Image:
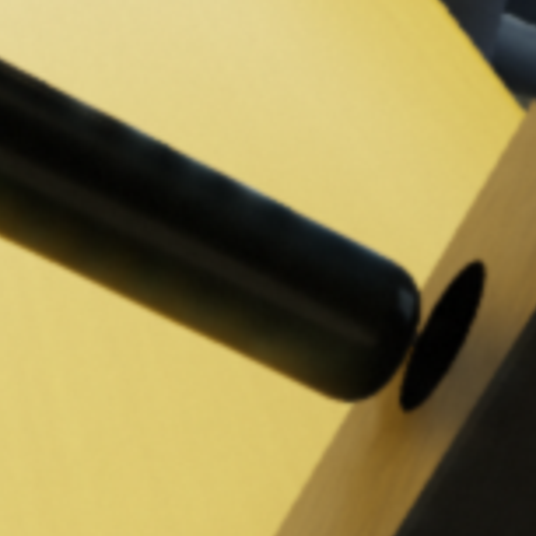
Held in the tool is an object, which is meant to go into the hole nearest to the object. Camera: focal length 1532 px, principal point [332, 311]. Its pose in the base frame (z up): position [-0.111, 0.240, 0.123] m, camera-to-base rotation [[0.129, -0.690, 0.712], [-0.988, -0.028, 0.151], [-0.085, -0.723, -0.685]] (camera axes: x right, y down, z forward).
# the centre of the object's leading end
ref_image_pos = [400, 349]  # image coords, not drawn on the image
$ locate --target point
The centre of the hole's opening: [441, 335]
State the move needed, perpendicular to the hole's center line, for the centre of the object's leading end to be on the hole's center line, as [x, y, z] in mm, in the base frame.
[-0.6, -1.7, 2.8]
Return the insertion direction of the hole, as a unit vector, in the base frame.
[-0.06, -0.85, -0.52]
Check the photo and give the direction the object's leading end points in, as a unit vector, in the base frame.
[-0.05, -0.85, -0.53]
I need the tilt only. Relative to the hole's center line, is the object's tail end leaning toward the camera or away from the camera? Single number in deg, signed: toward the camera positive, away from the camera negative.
0
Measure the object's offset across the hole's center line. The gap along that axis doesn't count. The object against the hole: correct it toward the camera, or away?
toward the camera
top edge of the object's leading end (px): [431, 287]
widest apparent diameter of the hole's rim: 169 px
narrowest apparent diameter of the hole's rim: 44 px
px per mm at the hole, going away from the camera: 4.0
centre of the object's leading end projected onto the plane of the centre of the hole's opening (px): [418, 358]
